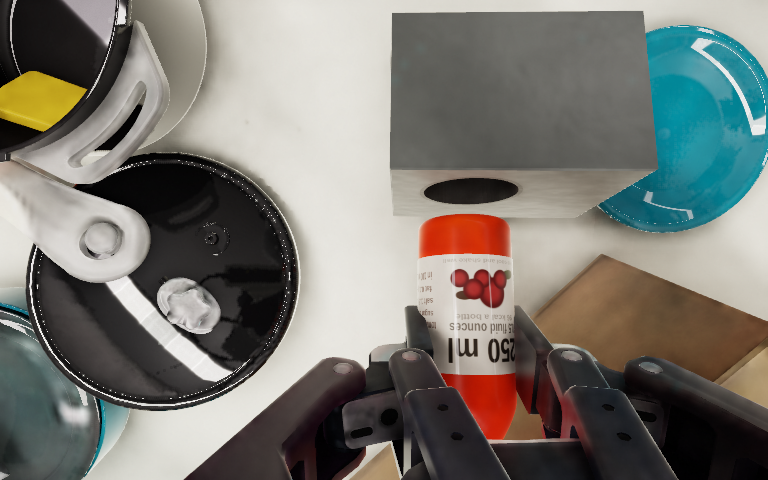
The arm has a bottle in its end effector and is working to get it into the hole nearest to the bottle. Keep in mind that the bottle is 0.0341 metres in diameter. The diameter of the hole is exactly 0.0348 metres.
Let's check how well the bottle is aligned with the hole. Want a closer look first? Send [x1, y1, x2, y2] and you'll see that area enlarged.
[200, 140, 520, 460]
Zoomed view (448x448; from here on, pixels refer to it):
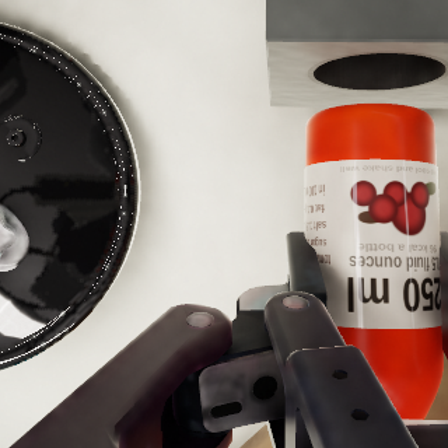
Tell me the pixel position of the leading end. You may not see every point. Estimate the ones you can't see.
[368, 114]
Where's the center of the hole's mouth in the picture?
[378, 73]
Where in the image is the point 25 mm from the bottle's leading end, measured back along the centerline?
[370, 209]
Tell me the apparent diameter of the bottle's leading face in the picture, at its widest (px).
121
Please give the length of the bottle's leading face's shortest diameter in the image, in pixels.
26
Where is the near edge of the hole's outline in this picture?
[378, 53]
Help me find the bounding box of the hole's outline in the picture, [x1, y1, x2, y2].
[313, 53, 445, 90]
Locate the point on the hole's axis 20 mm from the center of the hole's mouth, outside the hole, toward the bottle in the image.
[379, 147]
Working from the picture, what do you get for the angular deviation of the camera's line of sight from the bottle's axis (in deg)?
77.5
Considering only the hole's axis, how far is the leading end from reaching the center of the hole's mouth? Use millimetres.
11.2 mm
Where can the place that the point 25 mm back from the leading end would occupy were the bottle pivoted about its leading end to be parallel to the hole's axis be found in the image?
[370, 209]
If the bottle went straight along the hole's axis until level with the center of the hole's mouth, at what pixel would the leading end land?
[368, 73]
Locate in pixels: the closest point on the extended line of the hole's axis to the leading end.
[379, 114]
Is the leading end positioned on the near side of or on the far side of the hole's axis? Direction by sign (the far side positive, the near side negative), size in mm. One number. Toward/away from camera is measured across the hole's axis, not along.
0.1
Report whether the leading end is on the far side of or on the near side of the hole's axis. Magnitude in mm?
0.1 mm to the far side
